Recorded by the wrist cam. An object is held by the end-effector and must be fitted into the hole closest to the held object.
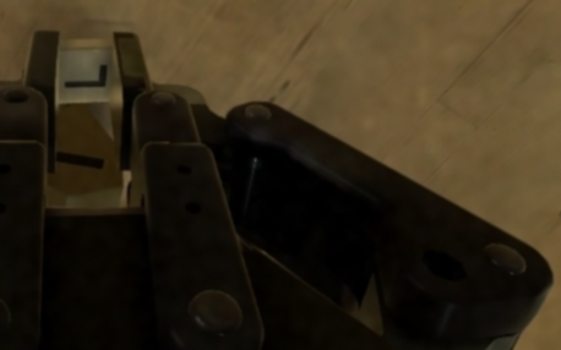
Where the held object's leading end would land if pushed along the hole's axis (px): (70, 167)
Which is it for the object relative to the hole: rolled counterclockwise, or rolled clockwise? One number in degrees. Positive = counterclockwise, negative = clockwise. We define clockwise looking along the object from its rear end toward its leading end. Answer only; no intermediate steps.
10
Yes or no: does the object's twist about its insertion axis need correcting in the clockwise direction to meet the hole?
Yes
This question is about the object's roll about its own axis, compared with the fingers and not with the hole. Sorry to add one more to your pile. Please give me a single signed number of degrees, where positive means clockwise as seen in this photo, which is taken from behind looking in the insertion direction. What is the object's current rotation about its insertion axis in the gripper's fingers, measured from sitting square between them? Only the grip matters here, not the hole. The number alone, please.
-6
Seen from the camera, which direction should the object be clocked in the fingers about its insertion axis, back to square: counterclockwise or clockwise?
clockwise
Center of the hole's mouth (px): (72, 158)
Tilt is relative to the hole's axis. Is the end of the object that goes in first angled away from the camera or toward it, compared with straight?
away
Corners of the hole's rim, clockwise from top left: (40, 148), (104, 159), (103, 169), (38, 158)
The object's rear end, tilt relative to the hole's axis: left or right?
Left
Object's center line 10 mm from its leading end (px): (85, 70)
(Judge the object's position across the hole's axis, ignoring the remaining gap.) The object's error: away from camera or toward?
Toward the camera.
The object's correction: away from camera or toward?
Away from the camera.
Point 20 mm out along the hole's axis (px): (83, 103)
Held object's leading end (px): (84, 99)
